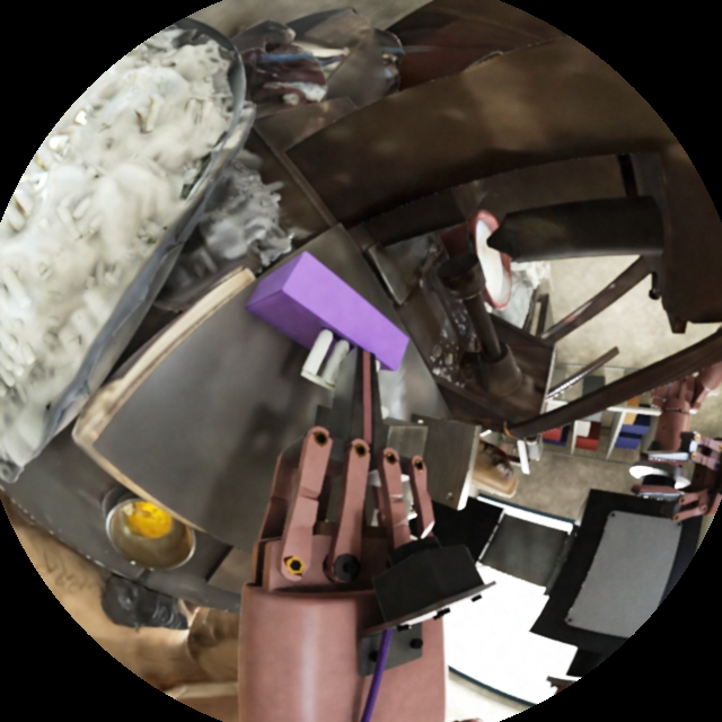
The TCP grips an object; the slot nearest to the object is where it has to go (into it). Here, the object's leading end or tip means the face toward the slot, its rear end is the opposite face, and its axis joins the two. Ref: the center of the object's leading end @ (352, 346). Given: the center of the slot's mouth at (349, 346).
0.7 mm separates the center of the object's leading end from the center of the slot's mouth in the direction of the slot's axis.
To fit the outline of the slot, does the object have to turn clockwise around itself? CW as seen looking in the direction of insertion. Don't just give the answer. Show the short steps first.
Across its leading end, its midline runs from (323, 329) to (379, 363)
Matched to the slot, that would run from (326, 328) to (375, 363)
So it's rolled about 11° counterclockwise
Answer: yes
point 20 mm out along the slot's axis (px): (337, 373)
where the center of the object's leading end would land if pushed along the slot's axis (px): (352, 346)
